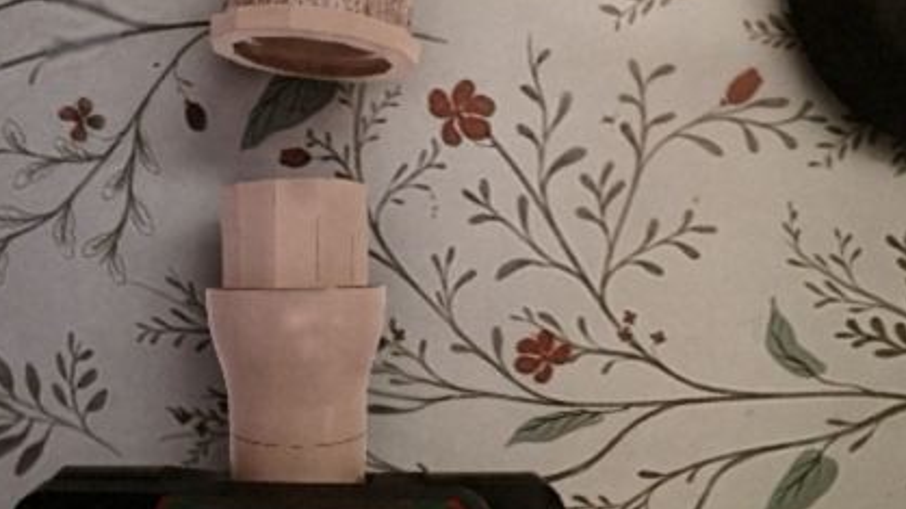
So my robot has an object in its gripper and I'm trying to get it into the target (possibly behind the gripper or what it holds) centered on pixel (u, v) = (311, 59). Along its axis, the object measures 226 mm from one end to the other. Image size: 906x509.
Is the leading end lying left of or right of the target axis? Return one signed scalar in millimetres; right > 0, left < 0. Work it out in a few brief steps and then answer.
Leading end at [293, 189], target at [311, 59]
Gap along the axis ≈ 31.9 mm
Pushed straight in, it lands at [311, 58]
Its miss has a component of 0.4 px right
Scale that way ≈ 4.07 px/mm
Offset = 0.4 / 4.07 = 0.1 mm
=> 0.1

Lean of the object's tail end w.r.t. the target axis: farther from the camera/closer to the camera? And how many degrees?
Closer, 7°

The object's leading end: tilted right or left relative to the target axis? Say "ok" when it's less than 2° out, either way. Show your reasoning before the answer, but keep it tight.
Leading end at [293, 189]
50 mm back along its center line: [296, 384]
If it were straight, that would be at [266, 377]
The difference has a component of 29.8 px right
At about 3.82 px/mm, that's 29.8 / 3.82 = 7.8 mm
Its tail end leans asin(7.8 / 50) = 9° that way, so its leading end points left
=> Left
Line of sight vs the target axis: 78°
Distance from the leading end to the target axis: 0.8 mm
